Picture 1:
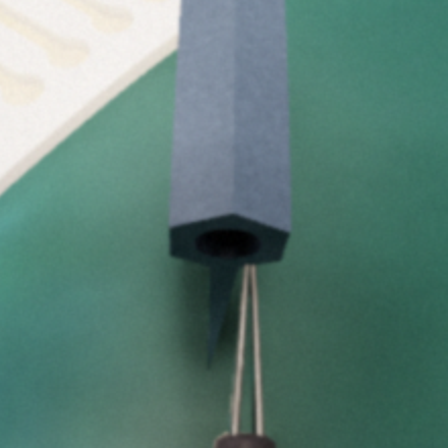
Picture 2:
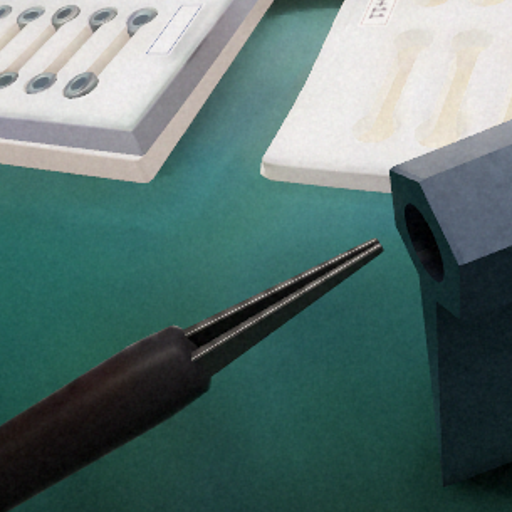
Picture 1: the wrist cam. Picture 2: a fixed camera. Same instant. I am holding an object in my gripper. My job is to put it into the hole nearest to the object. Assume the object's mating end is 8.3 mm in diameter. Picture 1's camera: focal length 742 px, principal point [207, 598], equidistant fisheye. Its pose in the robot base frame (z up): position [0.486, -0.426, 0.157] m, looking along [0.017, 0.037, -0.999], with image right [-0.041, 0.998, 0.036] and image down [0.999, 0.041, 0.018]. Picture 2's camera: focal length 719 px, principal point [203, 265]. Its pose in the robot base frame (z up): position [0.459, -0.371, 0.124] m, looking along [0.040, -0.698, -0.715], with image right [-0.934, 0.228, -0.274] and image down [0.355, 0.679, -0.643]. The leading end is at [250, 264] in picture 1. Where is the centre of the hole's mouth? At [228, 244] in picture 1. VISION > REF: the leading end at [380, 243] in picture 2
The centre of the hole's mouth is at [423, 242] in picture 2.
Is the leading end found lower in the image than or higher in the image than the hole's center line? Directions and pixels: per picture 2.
higher
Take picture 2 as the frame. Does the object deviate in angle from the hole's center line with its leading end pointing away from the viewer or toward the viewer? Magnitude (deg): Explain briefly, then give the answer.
If it were straight, the object would be seen about 78° from end-on
It's seen about 89° from end-on
Its back end leans 89 - 78 = 11° away from the viewer, so its leading end points toward the viewer
=> 11° toward
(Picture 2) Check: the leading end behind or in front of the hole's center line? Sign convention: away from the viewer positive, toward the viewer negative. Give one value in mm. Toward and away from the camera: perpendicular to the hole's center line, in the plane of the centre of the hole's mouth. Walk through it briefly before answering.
Picture 2: leading end at [380, 243], hole at [423, 242]
Picture 1: leading end at [250, 264], hole at [228, 244]
Let g be the gap along the axis, d the offset away from picture 2's camera, and s the offset downward in picture 2
s ≈ -1.6 mm
In picture 2 it looks 3.8 mm out along the axis: 0.97 g + 0.26 d = 3.8
In picture 1 it looks 2.8 mm across the axis (right is positive): -0.68 d + 0.73 s = 2.8
Solving: g = 5.5 mm, d = -5.8 mm
=> -5.8
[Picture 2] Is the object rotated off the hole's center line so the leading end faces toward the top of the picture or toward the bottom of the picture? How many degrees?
9° up
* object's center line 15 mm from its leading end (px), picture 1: [247, 379]
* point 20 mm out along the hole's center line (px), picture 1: [225, 381]
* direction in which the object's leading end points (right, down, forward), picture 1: [0.02, -0.96, -0.26]
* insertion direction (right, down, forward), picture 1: [0.02, -1.00, -0.02]
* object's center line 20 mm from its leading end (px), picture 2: [214, 343]
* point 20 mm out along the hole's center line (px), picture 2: [251, 310]
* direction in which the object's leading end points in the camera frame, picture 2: [0.83, -0.52, -0.20]
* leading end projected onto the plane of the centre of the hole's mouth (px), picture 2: [432, 223]
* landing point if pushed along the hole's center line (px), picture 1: [250, 227]
